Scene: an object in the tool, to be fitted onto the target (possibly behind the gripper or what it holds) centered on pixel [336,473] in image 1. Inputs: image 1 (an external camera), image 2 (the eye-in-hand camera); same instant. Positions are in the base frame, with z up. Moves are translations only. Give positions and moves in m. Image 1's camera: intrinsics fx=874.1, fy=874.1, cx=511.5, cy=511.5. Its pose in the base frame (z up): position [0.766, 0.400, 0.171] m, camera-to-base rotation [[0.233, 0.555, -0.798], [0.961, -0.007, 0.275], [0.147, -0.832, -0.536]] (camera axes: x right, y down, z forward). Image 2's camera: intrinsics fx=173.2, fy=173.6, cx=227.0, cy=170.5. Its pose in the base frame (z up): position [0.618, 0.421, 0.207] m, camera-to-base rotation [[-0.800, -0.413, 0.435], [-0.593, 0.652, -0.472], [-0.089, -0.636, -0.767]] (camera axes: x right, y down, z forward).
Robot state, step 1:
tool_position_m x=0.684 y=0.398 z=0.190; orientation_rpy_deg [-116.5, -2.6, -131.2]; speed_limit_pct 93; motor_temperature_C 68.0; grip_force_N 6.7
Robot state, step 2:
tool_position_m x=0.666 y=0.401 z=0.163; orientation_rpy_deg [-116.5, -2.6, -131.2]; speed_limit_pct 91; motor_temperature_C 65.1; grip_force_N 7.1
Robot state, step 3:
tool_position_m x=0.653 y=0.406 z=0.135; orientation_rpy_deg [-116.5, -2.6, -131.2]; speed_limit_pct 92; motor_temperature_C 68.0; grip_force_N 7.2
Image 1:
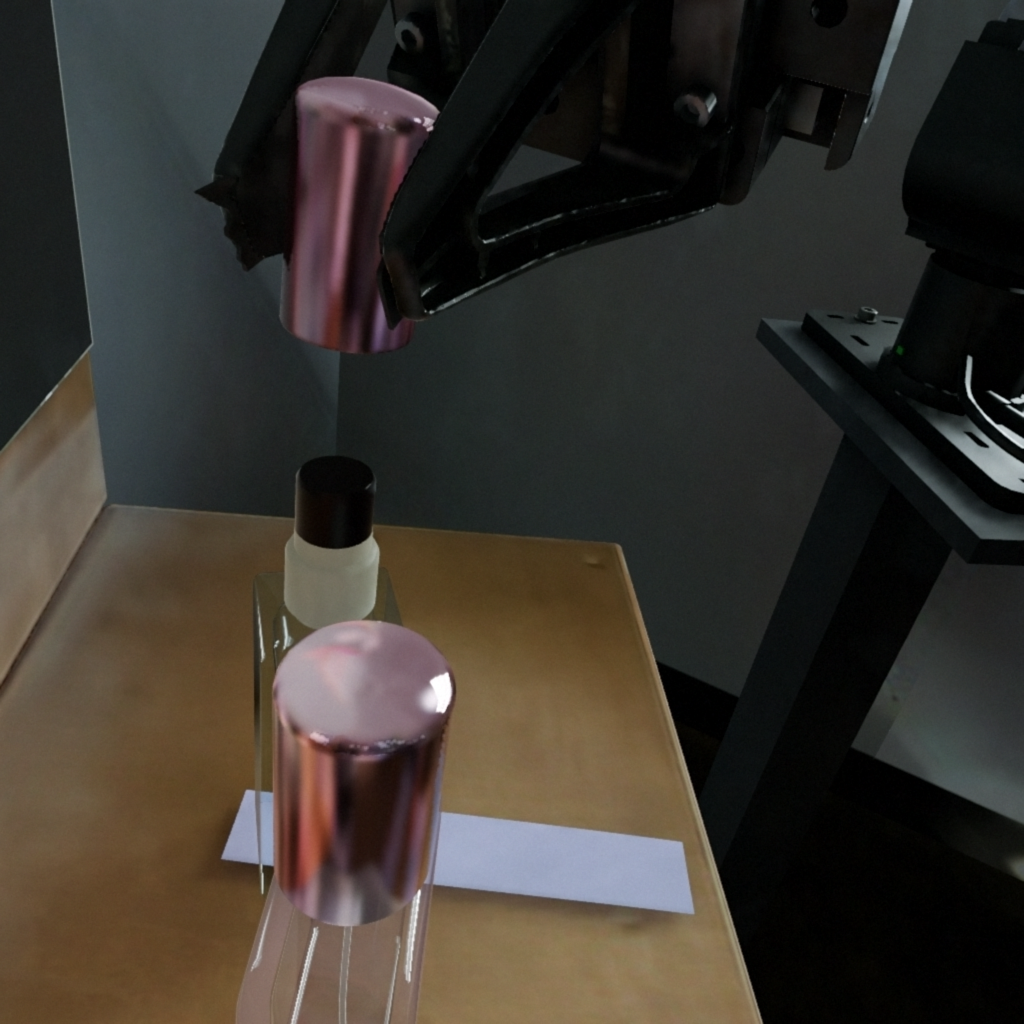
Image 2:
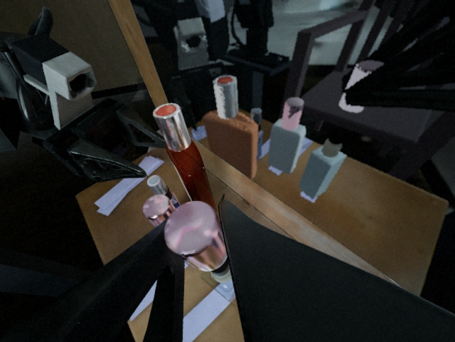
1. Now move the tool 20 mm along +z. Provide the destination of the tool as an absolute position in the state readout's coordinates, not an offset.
x=0.653 y=0.406 z=0.155
